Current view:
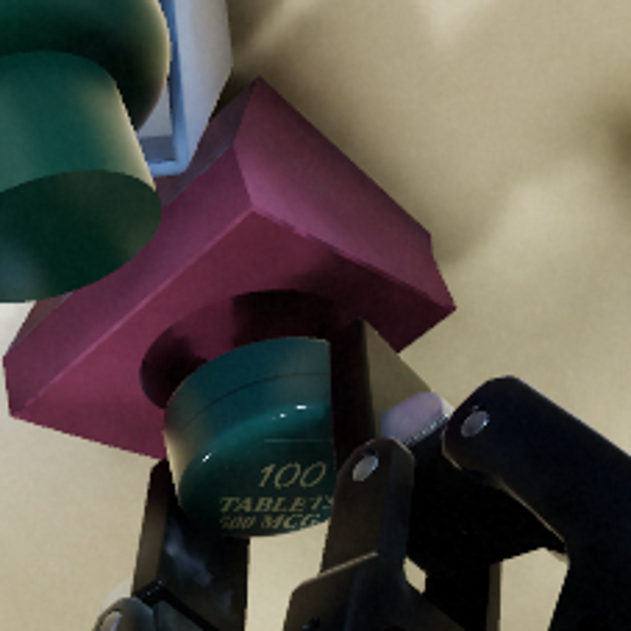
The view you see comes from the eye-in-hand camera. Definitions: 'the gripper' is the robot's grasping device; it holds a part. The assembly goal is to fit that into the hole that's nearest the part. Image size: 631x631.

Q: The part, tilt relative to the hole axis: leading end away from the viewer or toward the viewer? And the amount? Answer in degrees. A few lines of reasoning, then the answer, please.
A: Leading end at (265, 405)
10 mm back along its center line: (279, 448)
If it were straight, that would be at (279, 450)
The difference has a component of 2.2 px toward the viewer
At about 2.59 px/mm, that's 2.2 / 2.59 = 0.8 mm
Its tail end leans asin(0.8 / 10) = 5° that way, so its leading end points away from the viewer
Answer: 5° away
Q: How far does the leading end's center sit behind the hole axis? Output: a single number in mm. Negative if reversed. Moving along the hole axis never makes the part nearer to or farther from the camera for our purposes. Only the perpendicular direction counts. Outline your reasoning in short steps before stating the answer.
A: Leading end at (265, 405), hole at (247, 359)
Gap along the axis ≈ 11.2 mm
Pushed straight in, it lands at (250, 358)
Its miss has a component of 0.7 px toward the viewer
Scale that way ≈ 2.83 px/mm
Offset = 0.7 / 2.83 = 0.2 mm
Answer: -0.2
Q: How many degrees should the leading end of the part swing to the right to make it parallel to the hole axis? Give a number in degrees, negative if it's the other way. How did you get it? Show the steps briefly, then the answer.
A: Leading end at (265, 405)
10 mm back along its center line: (279, 448)
If it were straight, that would be at (279, 450)
The difference has a component of 0.8 px to the right
At about 5.51 px/mm, that's 0.8 / 5.51 = 0.1 mm
Its tail end leans asin(0.1 / 10) = 1° that way, so its leading end points to the left
Answer: +1
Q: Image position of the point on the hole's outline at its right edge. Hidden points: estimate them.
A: (351, 328)
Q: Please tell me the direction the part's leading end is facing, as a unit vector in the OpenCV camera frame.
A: [-0.28, -0.62, 0.74]
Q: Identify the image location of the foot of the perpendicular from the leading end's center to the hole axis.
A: (261, 407)
